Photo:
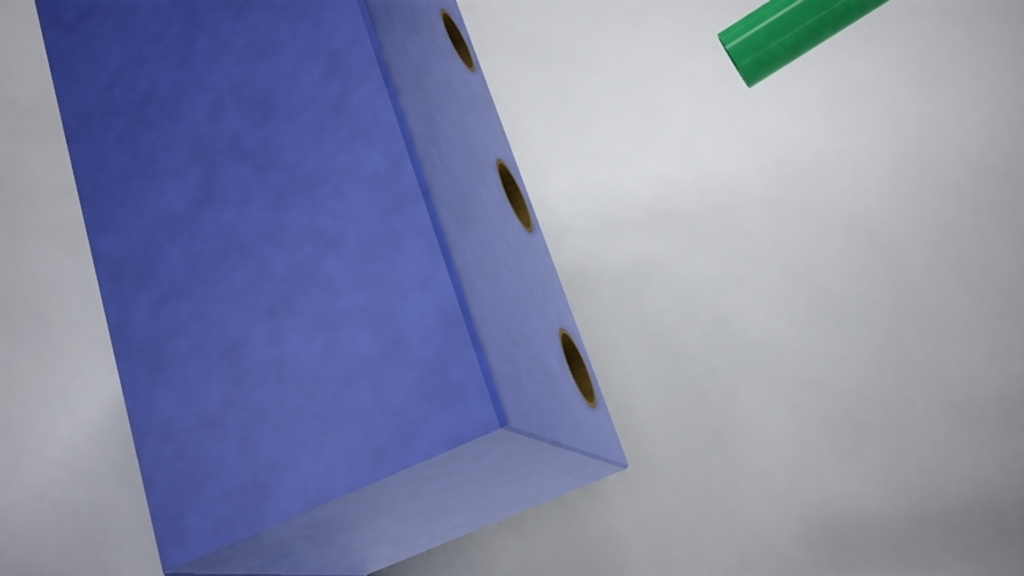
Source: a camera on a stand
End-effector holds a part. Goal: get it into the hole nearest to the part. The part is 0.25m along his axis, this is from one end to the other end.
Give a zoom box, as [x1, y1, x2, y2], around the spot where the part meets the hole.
[360, 0, 910, 550]
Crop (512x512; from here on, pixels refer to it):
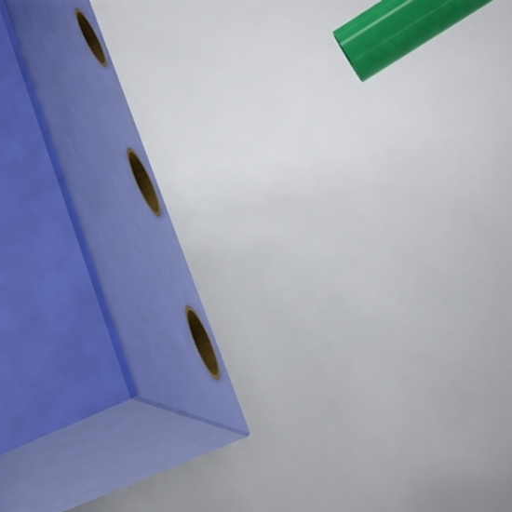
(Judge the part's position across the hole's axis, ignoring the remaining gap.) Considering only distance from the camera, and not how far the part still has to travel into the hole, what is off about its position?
It is too close to the camera
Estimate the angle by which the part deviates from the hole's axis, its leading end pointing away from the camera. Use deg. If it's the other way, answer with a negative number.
-2
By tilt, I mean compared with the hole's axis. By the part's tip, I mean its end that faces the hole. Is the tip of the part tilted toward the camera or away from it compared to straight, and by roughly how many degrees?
Toward the camera, 2°
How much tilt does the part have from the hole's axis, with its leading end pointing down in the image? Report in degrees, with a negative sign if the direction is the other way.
6
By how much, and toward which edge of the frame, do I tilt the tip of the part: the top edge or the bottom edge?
6° toward the top edge
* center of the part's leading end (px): (347,57)
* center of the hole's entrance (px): (143,182)
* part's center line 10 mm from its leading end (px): (409,19)
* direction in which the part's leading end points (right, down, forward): [-0.84, 0.50, 0.21]
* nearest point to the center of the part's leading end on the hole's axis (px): (357,79)
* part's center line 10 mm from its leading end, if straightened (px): (412,25)
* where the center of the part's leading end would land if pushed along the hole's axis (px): (131,162)
